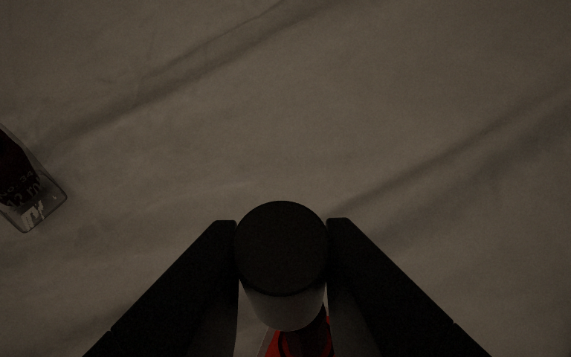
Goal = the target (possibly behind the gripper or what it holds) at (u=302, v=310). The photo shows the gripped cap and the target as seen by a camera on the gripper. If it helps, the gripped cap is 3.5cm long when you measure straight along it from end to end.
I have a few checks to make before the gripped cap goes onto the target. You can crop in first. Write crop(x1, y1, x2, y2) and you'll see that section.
crop(190, 87, 460, 357)
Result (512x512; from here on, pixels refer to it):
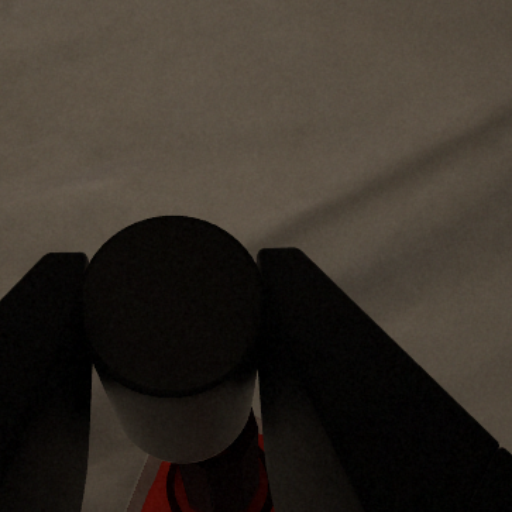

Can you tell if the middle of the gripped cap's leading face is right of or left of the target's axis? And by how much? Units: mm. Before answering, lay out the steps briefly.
Leading end at [182, 391], target at [212, 423]
Gap along the axis ≈ 19.7 mm
Pushed straight on, it lands at [192, 441]
Its miss has a component of 22.0 px left
Scale that way ≈ 7.23 px/mm
Offset = 22.0 / 7.23 = 3.0 mm
Final answer: 3.0 mm left

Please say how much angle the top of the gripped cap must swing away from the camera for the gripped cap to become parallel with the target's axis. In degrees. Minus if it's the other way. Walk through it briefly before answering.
If it were straight, the gripped cap would be seen about 20° from end-on
It's seen about 13° from end-on
Its top leans 20 - 13 = 7° towards the camera, so its leading end points away from the camera
Final answer: 7

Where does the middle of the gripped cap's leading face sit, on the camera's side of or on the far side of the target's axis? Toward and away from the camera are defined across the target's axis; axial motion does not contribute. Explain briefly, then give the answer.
Leading end at [182, 391], target at [212, 423]
Gap along the axis ≈ 19.7 mm
Pushed straight on, it lands at [192, 441]
Its miss has a component of 14.2 px towards the camera
Scale that way ≈ 7.13 px/mm
Offset = 14.2 / 7.13 = 2.0 mm
Final answer: Camera's side

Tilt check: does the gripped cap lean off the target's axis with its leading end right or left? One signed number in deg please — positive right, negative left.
-1
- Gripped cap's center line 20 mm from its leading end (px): [177, 346]
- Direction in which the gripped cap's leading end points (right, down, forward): [0.03, 0.44, 0.90]
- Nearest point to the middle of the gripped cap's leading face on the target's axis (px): [204, 371]
